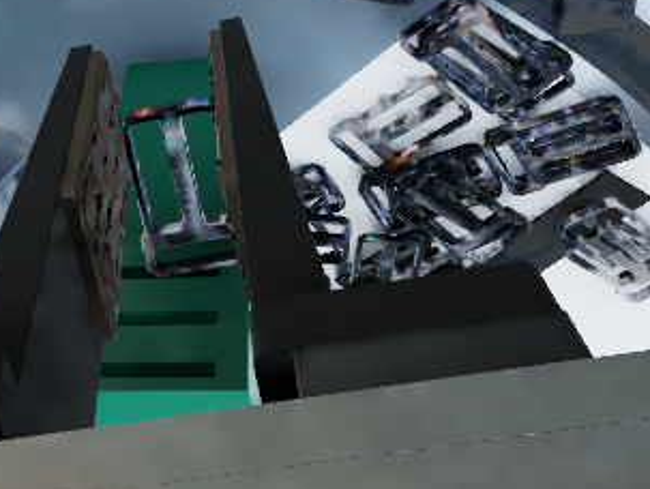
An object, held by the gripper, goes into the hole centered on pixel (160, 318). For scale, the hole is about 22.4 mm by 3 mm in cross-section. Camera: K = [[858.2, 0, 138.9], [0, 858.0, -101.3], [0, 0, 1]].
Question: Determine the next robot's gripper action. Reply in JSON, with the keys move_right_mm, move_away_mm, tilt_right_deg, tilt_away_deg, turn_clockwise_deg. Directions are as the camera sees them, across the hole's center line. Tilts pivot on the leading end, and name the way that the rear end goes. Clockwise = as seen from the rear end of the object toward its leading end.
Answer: {"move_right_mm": -10.9, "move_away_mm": -4.0, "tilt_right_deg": -2, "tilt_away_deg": -13, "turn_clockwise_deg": 9}
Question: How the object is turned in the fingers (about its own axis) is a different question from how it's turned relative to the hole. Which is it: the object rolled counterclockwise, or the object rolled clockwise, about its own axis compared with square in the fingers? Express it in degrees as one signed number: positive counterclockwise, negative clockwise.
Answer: 2
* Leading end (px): (204,266)
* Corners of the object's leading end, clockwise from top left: (151,271), (257,253), (258,261), (151,280)
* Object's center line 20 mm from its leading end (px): (183,179)
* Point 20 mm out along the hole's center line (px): (139,248)
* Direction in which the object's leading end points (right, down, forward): [0.22, 0.94, 0.26]
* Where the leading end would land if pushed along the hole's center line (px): (209,283)
